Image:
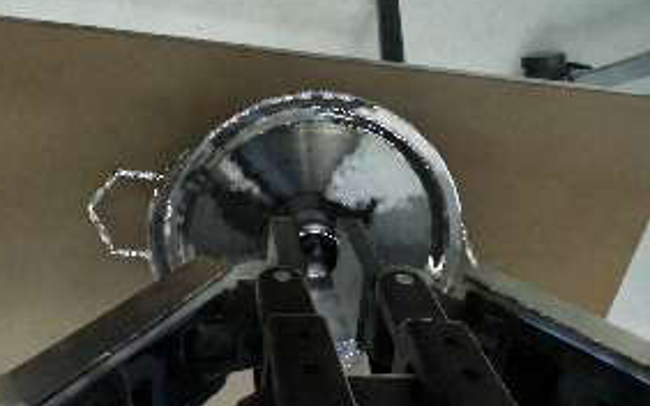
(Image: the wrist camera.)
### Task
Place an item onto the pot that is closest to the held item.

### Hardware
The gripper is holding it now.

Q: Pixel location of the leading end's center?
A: (310, 239)
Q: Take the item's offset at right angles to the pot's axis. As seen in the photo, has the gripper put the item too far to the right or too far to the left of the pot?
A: It has put it too far to the right.
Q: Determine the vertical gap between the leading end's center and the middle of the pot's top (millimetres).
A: 10.0 mm
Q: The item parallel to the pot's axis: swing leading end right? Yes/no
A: Yes
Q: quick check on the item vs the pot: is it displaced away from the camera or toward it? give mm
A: toward the camera, 6.7 mm
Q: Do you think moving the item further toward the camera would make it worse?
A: Yes
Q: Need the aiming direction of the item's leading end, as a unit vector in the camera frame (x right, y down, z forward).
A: [0.06, -0.25, 0.97]
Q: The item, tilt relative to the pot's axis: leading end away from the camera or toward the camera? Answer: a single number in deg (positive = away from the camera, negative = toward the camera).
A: +7
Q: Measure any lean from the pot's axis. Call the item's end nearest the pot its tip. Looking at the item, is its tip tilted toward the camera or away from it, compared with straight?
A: away
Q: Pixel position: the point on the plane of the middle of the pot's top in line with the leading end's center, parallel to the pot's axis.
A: (308, 226)
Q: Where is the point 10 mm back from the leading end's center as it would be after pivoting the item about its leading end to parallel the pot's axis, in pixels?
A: (313, 253)
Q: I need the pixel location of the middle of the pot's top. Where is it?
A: (281, 246)
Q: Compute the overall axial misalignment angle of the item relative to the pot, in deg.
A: 7°
